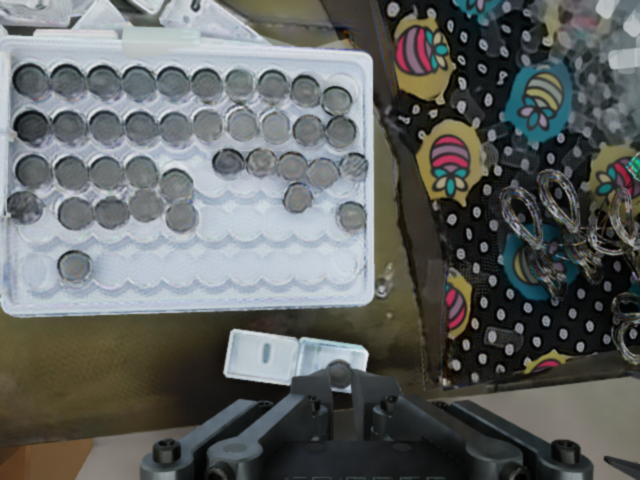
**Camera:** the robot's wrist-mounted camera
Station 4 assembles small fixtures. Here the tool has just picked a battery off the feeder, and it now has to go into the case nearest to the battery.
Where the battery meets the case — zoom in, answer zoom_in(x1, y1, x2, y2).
zoom_in(270, 290, 430, 450)
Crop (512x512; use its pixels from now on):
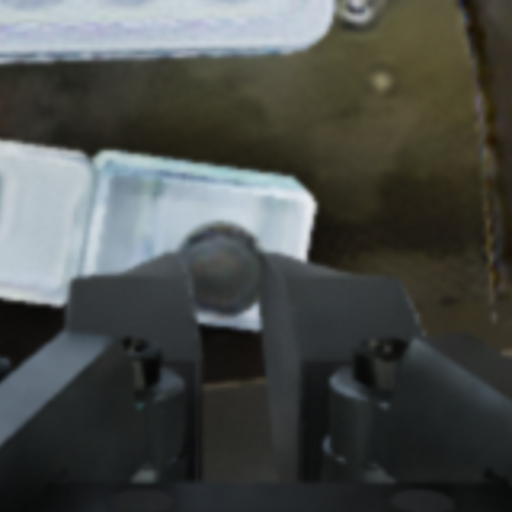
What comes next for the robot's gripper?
Swing the battery's rear end 8.3° right and 3.8° toward the top of the picture, pivoting on its leading end. Shift the battery 2.1 mm left. Then guide it straight in.
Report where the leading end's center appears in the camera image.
[219, 265]
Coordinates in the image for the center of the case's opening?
[198, 248]
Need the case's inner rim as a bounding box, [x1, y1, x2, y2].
[89, 172, 306, 324]
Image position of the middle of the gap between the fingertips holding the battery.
[218, 273]
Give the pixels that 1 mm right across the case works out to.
8.0
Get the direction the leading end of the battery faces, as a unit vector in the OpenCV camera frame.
[-0.02, -0.09, 1.00]
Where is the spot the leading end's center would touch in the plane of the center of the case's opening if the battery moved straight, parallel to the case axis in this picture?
[215, 259]
